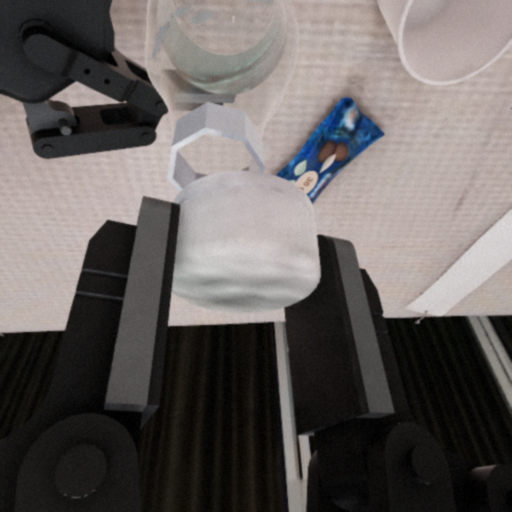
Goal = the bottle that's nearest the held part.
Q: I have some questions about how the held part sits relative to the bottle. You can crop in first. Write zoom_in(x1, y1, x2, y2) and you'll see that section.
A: zoom_in(110, 40, 390, 320)
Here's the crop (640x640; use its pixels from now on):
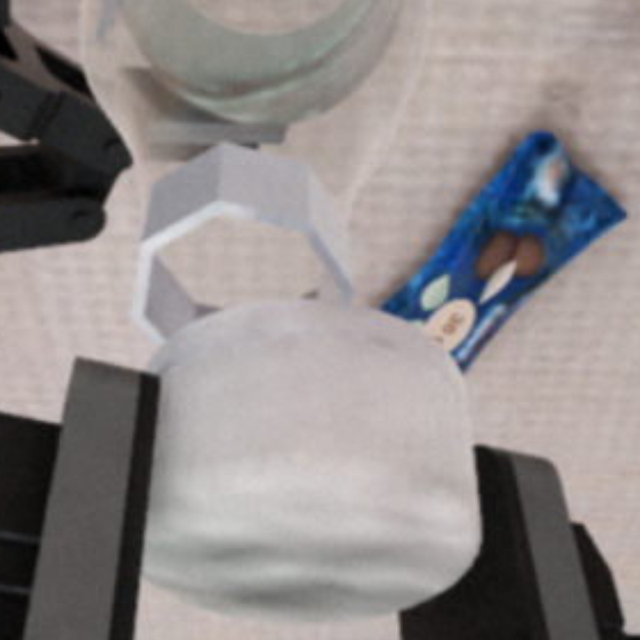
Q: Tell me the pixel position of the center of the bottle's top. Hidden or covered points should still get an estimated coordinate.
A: (241, 303)
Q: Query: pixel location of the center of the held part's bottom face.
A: (303, 407)
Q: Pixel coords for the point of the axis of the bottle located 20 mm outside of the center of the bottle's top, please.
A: (234, 420)
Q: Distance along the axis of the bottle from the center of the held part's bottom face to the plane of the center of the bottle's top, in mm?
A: 21.5 mm
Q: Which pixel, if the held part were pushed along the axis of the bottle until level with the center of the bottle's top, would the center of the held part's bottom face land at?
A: (300, 281)
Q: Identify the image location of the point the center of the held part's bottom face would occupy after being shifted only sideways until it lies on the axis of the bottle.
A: (234, 430)
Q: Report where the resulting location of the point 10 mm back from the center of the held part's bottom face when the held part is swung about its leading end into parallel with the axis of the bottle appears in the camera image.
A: (305, 482)
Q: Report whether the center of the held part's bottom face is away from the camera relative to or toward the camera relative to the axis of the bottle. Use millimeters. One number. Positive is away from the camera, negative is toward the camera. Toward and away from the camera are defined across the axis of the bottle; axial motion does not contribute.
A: -3.3
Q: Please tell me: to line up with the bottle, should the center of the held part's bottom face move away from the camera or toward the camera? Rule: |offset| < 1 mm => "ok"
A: Away
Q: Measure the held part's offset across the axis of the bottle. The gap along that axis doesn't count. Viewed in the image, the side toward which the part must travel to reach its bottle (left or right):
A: Left
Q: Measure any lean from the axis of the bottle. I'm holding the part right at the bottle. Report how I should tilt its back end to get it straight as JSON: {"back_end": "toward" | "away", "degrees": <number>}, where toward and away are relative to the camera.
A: {"back_end": "toward", "degrees": 13}
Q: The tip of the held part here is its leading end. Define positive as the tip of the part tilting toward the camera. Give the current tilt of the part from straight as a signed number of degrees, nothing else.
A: 13
